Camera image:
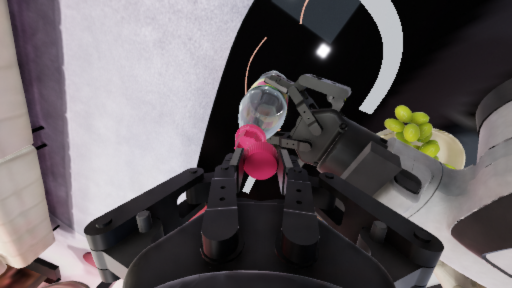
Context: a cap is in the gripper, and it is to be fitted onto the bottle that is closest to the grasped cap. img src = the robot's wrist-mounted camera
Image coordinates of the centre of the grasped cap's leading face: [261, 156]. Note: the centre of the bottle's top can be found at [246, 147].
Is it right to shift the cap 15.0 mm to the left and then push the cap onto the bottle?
No. Tilt the cap's tail end 6° to the left and 8° away from the viewer, pivoting on its leading end. Then make that move, and slide it straight on.
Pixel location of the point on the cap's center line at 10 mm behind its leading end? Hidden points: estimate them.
[260, 162]
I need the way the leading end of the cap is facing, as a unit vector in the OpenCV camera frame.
[0.04, -0.43, 0.90]
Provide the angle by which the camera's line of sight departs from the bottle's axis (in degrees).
35°
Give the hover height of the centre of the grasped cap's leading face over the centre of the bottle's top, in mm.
6.6 mm
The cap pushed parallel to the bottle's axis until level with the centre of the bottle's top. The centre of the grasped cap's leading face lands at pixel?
[262, 152]
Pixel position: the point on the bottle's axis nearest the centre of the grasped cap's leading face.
[245, 151]
